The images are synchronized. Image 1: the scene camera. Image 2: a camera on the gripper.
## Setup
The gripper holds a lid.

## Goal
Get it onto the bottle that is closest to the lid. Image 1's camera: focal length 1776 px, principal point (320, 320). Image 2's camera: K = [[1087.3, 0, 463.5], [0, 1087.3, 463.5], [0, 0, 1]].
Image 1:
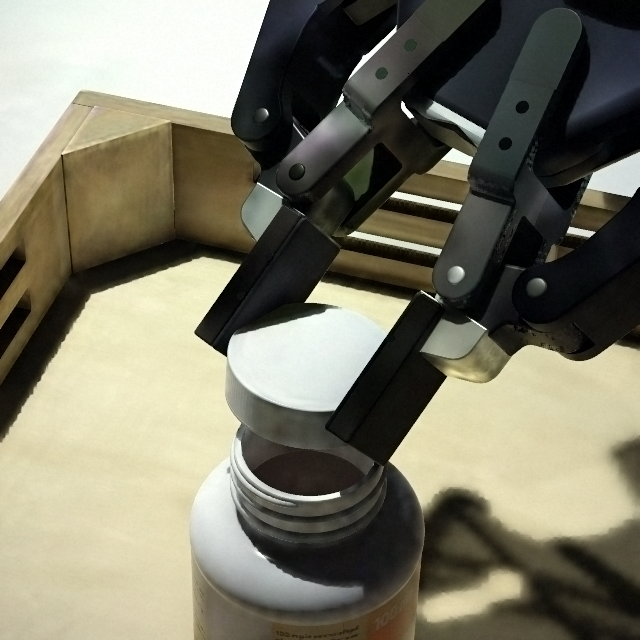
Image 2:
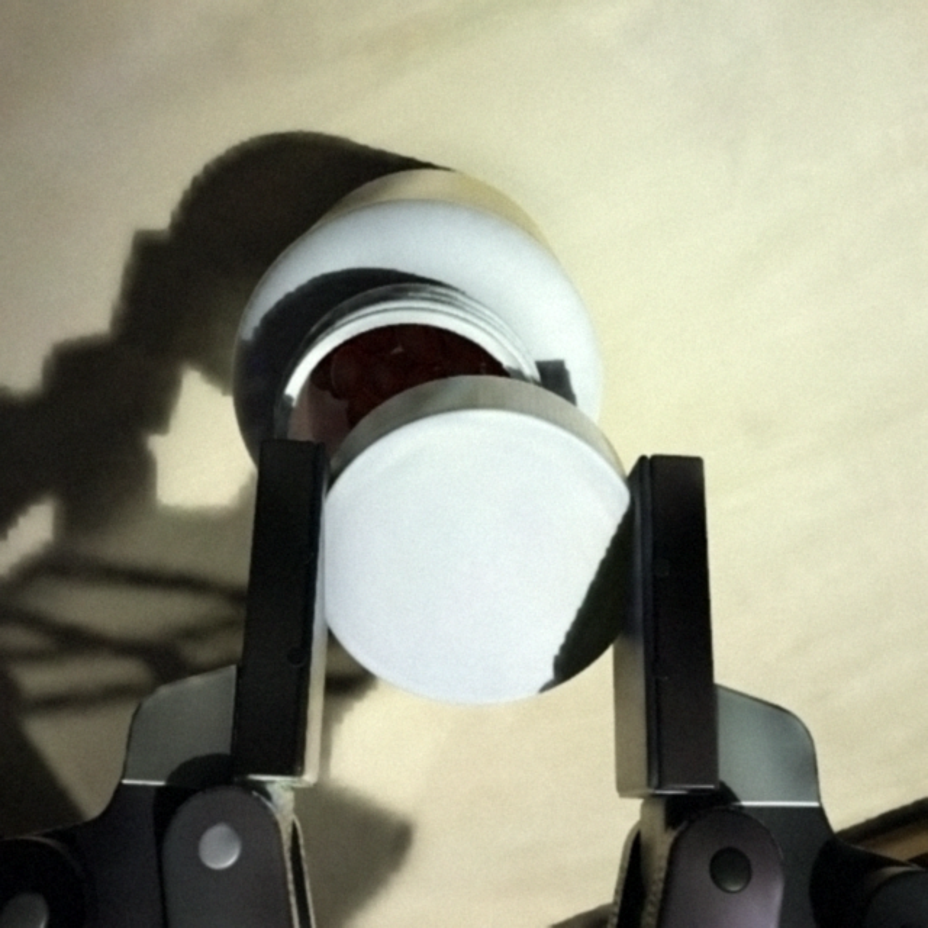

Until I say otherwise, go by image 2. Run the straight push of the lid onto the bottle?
Not yet. Tilt the lid's back end 5 degrees to the near side, pivoting on its leading end. Shift the lid 8.8 mm left and 9.0 mm to the near side. Then push it straight on.
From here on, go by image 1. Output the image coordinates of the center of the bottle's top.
(309, 445)
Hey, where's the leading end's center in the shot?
(310, 392)
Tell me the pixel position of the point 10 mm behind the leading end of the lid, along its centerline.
(313, 359)
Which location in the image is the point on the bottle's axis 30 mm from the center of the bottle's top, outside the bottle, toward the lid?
(312, 349)
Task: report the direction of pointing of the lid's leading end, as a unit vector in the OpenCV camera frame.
[-0.07, 0.79, 0.61]
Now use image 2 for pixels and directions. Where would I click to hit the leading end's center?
(475, 523)
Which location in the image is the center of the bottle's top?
(409, 442)
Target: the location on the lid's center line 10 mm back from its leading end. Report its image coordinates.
(477, 561)
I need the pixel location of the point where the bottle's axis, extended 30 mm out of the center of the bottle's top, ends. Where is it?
(397, 531)
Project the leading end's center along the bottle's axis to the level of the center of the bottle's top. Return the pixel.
(475, 509)
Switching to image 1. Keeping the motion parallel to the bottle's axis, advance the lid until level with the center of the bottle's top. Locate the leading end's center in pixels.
(310, 407)
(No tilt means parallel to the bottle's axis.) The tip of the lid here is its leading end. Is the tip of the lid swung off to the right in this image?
No.
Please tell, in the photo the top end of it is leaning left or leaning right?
right
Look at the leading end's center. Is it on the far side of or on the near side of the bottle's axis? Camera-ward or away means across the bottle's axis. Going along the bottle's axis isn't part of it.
far side
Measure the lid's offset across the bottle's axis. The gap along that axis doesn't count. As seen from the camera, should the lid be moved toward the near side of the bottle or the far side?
near
